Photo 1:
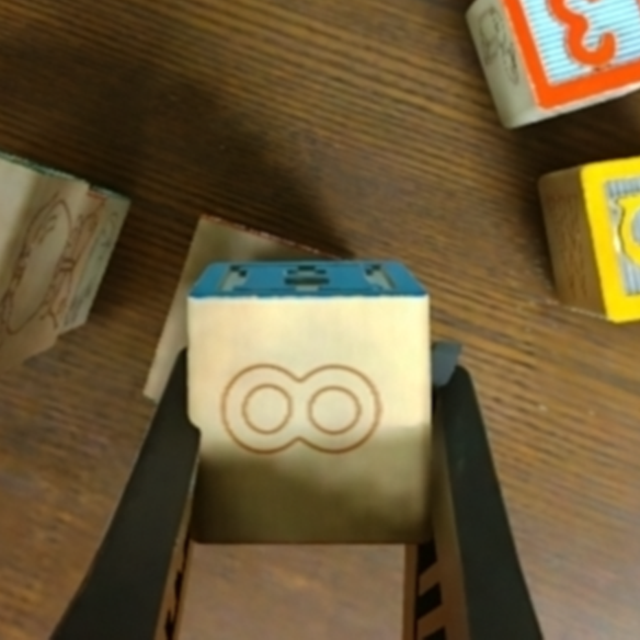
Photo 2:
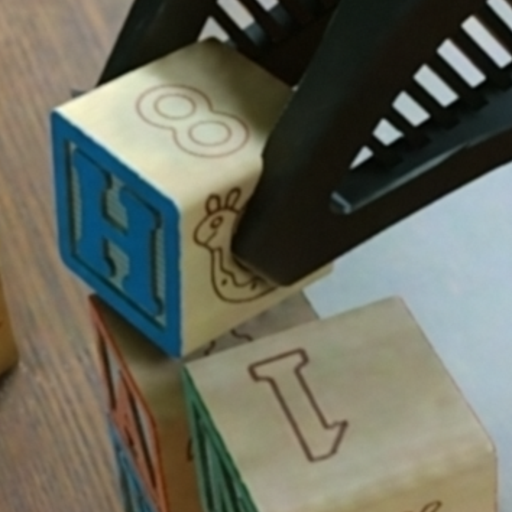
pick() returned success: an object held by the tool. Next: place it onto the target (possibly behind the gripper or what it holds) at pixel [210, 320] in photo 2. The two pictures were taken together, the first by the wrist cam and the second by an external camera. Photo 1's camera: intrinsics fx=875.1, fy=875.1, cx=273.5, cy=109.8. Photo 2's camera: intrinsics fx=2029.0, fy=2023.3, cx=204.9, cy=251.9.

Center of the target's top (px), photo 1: (258, 333)
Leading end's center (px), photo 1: (306, 359)
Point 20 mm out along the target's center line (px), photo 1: (254, 350)
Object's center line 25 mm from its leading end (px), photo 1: (308, 408)
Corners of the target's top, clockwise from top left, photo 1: (201, 214), (374, 269), (318, 458), (140, 399)
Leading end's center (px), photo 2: (195, 269)
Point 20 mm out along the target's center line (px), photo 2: (198, 223)
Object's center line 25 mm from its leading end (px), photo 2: (194, 138)
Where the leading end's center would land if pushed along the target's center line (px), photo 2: (197, 283)
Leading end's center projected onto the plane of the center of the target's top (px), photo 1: (306, 356)

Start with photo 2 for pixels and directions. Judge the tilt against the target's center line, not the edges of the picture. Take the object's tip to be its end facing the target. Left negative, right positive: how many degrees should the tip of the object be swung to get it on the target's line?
5.4°

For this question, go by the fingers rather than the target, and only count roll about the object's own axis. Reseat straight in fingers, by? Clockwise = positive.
+4.9°

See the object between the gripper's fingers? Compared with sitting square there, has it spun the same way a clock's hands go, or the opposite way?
It has spun the opposite way to a clock's hands, by 4.9°.

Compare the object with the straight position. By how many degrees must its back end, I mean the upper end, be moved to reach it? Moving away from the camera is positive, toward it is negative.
-2.8°

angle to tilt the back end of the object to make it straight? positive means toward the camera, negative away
+2.8°

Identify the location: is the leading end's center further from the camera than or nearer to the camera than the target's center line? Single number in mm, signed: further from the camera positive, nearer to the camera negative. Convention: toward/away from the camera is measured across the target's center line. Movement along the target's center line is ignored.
8.1

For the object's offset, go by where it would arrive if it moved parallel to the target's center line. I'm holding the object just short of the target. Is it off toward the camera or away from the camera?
It's off away from the camera.

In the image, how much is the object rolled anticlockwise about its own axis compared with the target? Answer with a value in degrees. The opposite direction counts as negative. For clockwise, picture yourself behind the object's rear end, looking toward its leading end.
18.2

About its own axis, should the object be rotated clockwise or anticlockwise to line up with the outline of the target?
Clockwise

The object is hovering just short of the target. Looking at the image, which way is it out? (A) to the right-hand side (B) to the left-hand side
B

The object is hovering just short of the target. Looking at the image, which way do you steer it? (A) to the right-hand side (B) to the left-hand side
A

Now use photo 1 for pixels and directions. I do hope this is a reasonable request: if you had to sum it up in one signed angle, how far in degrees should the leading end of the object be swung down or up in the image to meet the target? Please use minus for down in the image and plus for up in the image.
-6.0°

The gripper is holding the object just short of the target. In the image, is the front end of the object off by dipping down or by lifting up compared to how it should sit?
up
